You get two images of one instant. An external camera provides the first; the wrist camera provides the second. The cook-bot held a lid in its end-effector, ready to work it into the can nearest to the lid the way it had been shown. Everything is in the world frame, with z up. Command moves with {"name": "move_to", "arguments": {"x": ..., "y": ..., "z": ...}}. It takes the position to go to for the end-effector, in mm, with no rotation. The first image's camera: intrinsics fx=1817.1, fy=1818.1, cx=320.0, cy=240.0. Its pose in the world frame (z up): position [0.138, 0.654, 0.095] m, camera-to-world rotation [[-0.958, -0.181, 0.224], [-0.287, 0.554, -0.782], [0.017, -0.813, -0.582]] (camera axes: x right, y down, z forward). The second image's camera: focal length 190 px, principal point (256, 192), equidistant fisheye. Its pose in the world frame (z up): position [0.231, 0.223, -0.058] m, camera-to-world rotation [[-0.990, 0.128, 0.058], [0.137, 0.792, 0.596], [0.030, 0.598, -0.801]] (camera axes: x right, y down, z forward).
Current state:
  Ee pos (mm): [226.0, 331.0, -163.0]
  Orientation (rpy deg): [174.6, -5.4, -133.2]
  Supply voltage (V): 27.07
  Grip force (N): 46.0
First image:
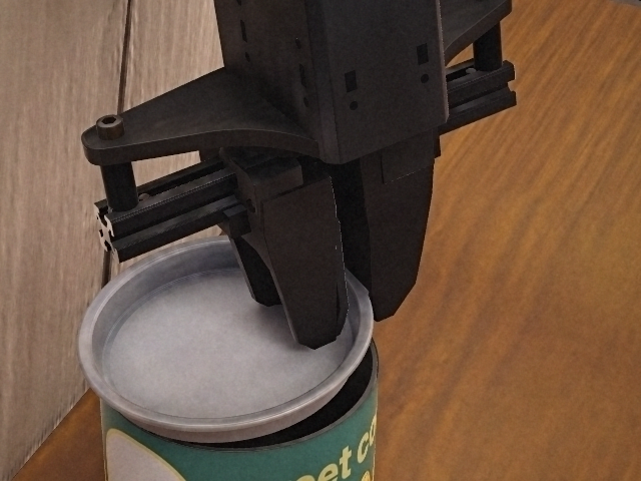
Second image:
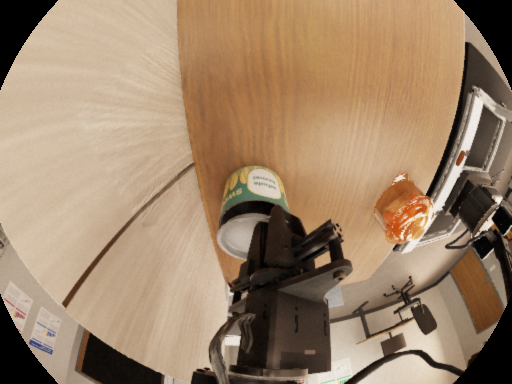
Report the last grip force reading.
46.0 N
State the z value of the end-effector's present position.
-163.0 mm
